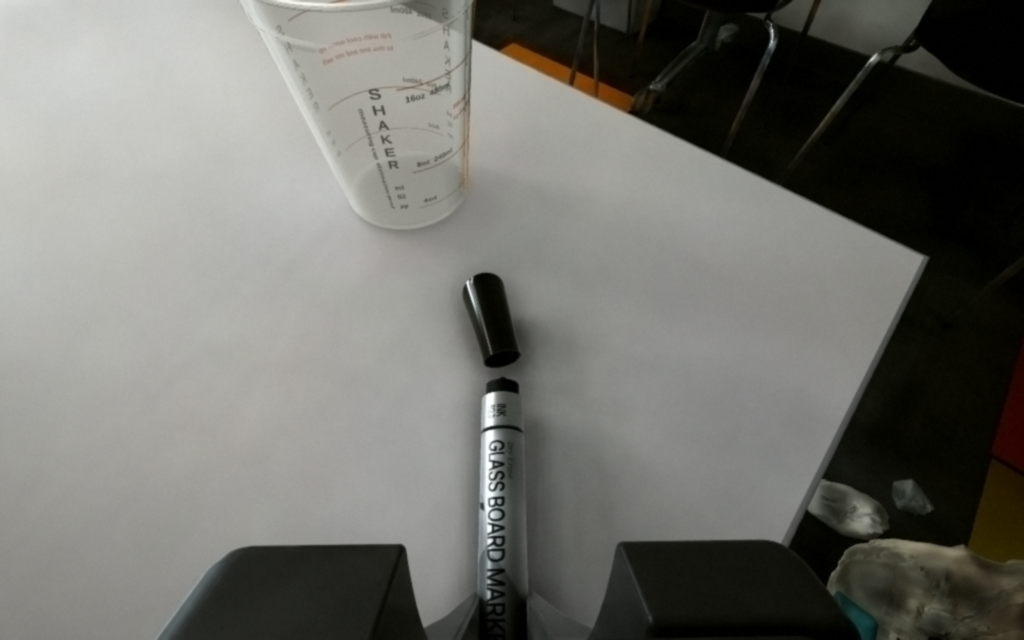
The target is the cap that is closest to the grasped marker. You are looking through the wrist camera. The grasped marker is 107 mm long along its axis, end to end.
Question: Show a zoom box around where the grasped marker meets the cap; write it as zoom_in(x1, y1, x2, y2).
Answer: zoom_in(410, 280, 620, 490)
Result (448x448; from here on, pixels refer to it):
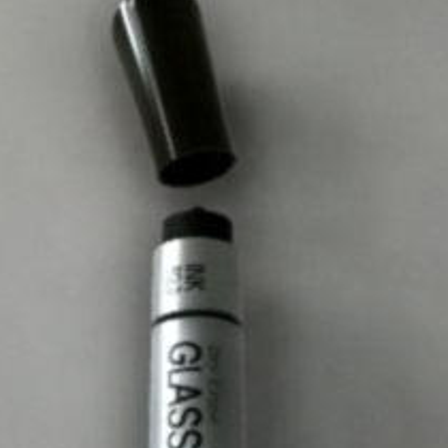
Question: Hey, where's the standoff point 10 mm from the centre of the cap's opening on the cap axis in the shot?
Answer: [209, 213]
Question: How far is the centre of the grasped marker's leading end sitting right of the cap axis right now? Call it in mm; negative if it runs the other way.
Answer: -2
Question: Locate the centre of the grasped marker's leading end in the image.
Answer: [197, 207]
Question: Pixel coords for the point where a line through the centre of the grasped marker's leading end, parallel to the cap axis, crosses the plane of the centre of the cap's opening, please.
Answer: [185, 164]
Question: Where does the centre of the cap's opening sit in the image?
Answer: [196, 168]
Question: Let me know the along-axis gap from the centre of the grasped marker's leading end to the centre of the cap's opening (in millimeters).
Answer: 9 mm
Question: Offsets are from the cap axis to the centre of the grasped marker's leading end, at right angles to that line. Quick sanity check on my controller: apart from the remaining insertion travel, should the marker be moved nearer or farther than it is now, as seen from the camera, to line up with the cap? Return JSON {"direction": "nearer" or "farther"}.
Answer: {"direction": "farther"}
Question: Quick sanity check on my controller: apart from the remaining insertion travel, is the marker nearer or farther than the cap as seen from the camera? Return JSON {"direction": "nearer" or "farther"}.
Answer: {"direction": "nearer"}
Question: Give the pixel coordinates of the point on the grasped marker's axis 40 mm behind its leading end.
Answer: [197, 424]
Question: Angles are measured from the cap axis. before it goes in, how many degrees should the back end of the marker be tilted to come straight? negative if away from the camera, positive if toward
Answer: -4°
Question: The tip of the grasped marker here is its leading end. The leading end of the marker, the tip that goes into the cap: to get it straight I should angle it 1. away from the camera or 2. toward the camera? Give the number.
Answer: 2
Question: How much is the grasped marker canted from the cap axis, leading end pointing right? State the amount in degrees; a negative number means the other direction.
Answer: 13
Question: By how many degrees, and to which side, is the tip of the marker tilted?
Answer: 13° to the right
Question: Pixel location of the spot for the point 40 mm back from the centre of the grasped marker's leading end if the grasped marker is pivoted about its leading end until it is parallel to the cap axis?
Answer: [253, 418]
